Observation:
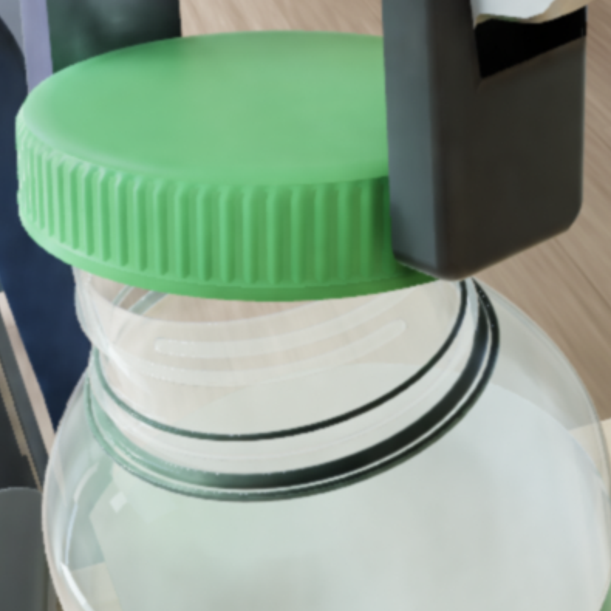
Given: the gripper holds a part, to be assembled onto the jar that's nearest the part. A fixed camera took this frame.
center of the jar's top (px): [250, 214]
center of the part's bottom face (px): [271, 190]
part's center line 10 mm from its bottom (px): [270, 109]
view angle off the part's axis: 69°
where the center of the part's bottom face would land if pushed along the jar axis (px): [286, 251]
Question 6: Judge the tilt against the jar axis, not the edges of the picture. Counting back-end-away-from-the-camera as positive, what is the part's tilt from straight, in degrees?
7 degrees
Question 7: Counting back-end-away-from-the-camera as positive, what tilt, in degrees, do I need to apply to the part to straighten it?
-7 degrees
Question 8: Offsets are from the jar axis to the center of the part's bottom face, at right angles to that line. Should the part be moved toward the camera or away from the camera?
away from the camera
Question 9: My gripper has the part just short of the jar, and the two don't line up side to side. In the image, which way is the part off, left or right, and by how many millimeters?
Right, 3.2 mm
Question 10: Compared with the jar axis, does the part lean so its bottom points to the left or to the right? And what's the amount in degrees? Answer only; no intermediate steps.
left, 12°
